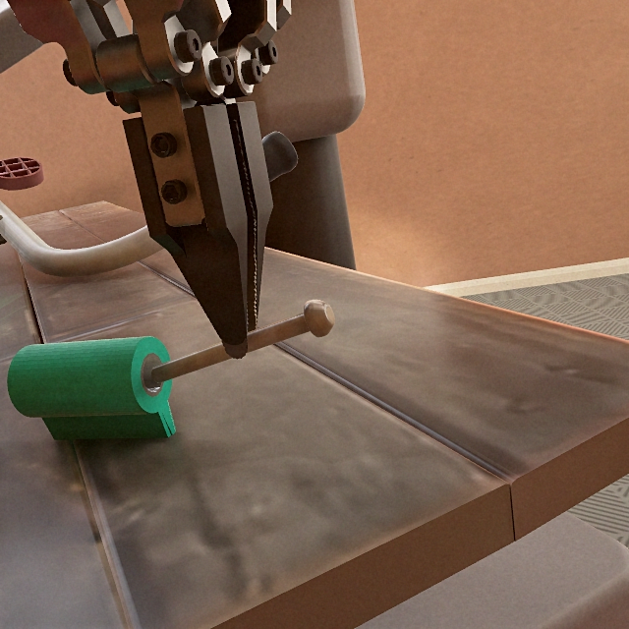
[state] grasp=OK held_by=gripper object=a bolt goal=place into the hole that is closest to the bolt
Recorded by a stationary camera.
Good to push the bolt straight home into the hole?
Not yet. Swing the bolt's tail end 13° down in the image and 7° away from the camera, pivoting on its leading end. Then slide it straight in.
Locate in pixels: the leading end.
(156, 374)
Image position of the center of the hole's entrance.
(152, 374)
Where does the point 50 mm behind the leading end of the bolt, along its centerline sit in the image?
(314, 319)
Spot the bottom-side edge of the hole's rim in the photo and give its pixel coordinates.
(153, 392)
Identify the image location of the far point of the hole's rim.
(162, 374)
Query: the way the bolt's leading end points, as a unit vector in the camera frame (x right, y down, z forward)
[-0.87, 0.31, 0.38]
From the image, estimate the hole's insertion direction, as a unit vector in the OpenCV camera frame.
[-0.95, 0.07, 0.30]
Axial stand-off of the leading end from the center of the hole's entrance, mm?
1.3 mm
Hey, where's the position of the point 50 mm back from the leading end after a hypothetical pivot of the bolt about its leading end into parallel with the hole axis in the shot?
(330, 365)
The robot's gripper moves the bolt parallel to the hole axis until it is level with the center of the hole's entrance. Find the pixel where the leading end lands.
(152, 375)
